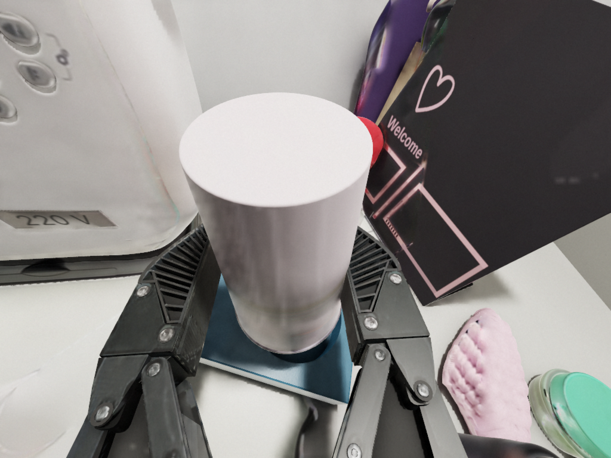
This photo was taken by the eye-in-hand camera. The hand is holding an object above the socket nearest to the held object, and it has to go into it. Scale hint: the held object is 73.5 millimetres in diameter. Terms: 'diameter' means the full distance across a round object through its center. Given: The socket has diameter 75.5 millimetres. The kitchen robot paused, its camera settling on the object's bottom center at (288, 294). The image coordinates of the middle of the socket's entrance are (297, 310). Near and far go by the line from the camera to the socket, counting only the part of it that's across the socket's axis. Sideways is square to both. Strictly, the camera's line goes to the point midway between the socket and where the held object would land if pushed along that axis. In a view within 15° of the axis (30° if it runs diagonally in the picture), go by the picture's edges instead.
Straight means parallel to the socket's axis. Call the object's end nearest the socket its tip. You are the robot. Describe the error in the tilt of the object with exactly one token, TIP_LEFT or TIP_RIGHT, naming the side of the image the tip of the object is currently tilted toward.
TIP_RIGHT

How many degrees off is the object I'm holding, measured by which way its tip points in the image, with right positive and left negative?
11°

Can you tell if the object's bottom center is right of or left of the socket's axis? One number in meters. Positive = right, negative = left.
-0.0118

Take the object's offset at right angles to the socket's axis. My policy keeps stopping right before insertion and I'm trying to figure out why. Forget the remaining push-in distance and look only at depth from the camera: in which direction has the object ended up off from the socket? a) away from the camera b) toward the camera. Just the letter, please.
b

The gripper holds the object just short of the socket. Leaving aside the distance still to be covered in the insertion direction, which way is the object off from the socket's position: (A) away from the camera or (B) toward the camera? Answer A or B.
B
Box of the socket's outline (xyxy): [251, 268, 341, 362]
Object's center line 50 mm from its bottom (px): (285, 257)
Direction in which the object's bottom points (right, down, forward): [-0.02, 0.60, 0.80]
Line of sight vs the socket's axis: 21°
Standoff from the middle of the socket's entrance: 0.0363 m
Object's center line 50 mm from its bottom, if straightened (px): (305, 260)
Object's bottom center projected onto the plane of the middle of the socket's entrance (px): (280, 311)
